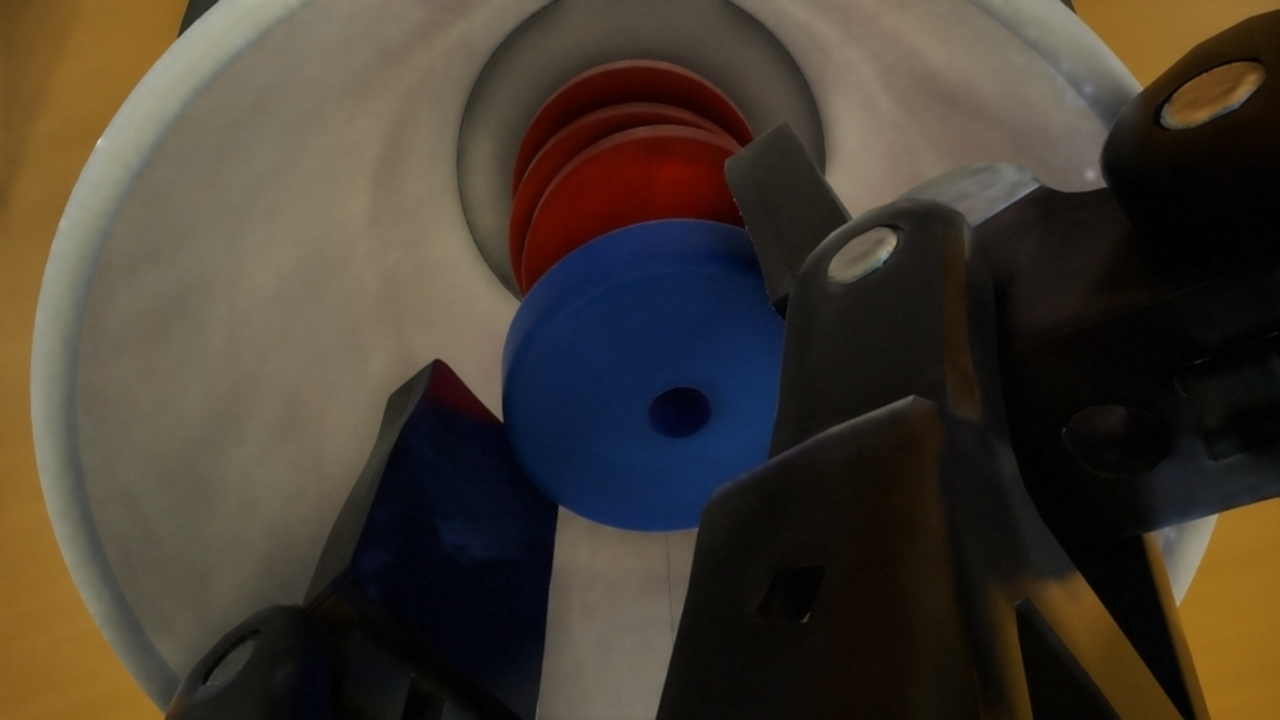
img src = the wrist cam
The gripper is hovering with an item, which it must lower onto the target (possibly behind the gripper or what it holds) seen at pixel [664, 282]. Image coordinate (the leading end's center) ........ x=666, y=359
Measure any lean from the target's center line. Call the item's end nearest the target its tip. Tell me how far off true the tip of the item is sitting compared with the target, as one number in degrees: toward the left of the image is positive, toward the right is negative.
6.7°

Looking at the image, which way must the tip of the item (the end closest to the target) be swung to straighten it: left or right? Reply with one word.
right

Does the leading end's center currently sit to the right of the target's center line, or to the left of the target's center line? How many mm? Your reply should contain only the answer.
0 mm

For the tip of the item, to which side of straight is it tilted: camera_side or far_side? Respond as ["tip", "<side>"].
["tip", "camera_side"]

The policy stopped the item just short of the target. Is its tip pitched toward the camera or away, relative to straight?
Its tip is pitched toward the camera.

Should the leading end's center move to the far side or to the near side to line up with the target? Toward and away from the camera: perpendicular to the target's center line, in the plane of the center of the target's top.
Near side

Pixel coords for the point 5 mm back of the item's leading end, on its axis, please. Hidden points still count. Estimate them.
x=673, y=385

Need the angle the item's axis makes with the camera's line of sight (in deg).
36.6°

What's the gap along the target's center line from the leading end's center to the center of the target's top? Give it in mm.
19 mm

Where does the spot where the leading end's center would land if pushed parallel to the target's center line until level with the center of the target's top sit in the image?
x=664, y=298
